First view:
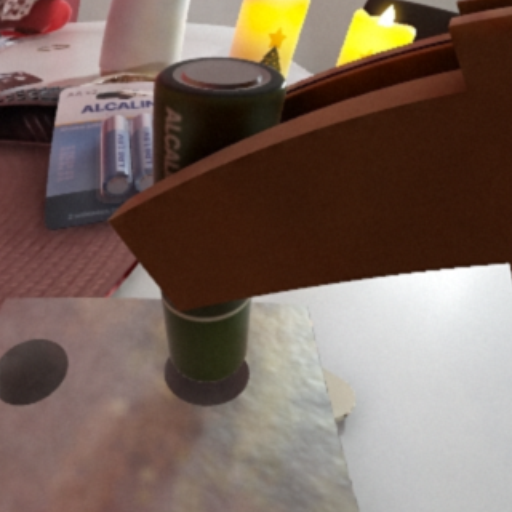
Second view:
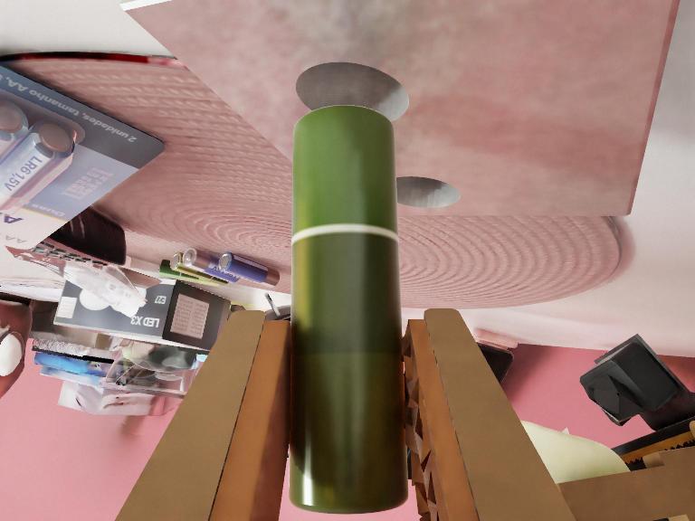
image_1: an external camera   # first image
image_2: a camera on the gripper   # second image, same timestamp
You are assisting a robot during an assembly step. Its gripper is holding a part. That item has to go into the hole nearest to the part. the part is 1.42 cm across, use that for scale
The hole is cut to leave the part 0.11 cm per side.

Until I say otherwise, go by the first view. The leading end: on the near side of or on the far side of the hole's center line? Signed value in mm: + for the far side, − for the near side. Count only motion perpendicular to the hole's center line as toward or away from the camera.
0.6
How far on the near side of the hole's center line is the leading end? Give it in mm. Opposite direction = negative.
-0.6
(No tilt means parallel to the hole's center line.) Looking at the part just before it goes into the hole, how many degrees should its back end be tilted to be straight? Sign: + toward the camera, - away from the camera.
-9°
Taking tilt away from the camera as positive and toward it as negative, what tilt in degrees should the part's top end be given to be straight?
+9°
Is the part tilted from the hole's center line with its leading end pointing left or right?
right
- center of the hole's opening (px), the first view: (206, 371)
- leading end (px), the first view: (208, 354)
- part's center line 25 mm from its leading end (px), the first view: (207, 248)
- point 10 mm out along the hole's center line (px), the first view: (208, 331)
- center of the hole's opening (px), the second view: (352, 97)
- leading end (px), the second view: (343, 119)
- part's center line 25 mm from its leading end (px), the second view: (345, 294)
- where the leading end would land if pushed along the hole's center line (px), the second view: (347, 97)
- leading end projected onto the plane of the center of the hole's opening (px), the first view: (207, 368)
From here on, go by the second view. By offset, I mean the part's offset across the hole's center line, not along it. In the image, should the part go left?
No
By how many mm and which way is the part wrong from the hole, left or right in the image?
0.7 mm left
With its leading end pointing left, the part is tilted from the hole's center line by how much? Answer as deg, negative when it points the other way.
9
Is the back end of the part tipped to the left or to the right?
right
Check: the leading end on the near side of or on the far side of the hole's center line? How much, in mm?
0.1 mm to the far side
